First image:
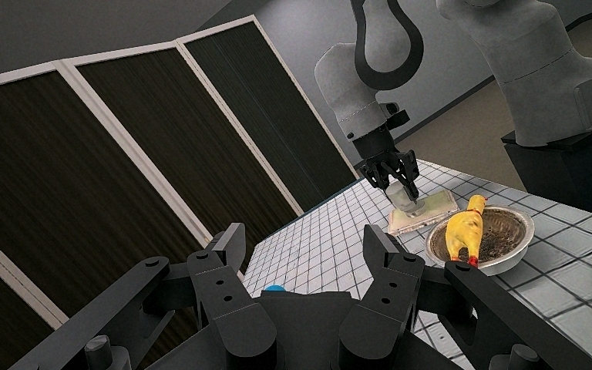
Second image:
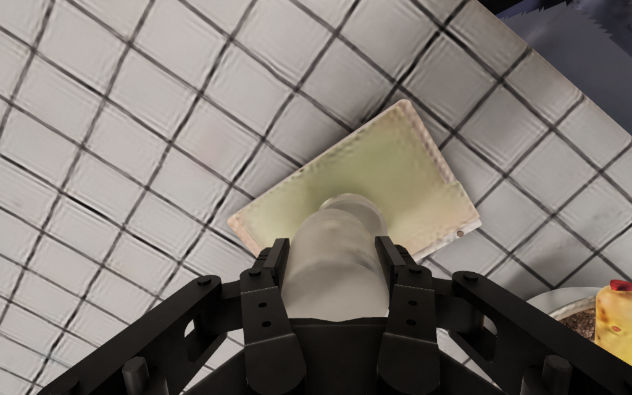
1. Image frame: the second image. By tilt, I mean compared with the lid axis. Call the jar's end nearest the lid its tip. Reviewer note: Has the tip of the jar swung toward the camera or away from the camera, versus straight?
The tip has swung 5° toward the camera.

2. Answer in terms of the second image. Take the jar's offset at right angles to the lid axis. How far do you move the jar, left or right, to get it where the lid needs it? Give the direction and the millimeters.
11 mm right
